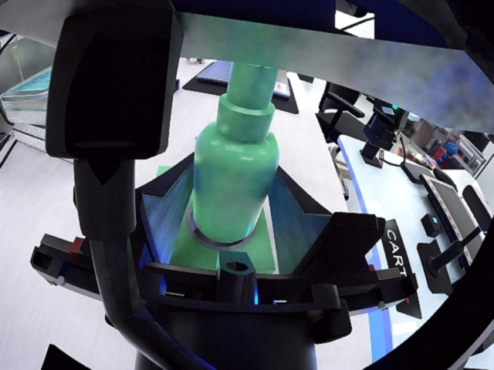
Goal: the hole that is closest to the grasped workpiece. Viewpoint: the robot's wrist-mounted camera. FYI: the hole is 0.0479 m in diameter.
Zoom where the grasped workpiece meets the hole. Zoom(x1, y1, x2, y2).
zoom(70, 20, 370, 320)
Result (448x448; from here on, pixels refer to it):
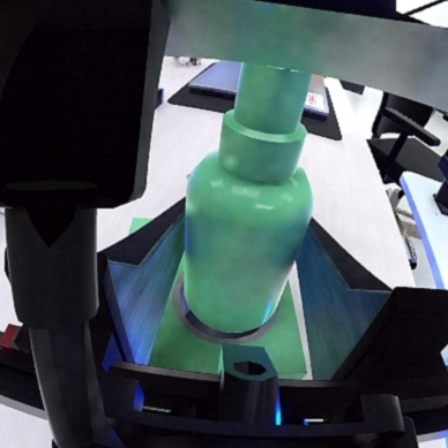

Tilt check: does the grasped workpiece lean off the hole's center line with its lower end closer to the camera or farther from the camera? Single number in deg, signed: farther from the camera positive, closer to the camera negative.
0

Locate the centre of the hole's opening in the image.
(226, 297)

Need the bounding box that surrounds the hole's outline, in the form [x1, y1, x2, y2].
[179, 261, 272, 338]

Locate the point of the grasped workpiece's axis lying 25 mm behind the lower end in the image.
(237, 261)

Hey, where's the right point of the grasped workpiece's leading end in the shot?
(276, 302)

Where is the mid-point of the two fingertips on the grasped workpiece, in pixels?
(244, 214)

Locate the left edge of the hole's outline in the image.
(180, 288)

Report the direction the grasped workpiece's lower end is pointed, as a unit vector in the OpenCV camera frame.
[-0.19, 0.70, 0.69]

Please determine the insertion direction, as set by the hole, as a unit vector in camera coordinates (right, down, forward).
[-0.19, 0.70, 0.69]

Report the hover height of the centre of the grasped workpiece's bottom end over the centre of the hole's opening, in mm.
2.5

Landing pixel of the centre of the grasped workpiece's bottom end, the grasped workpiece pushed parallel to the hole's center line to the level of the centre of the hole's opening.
(230, 296)
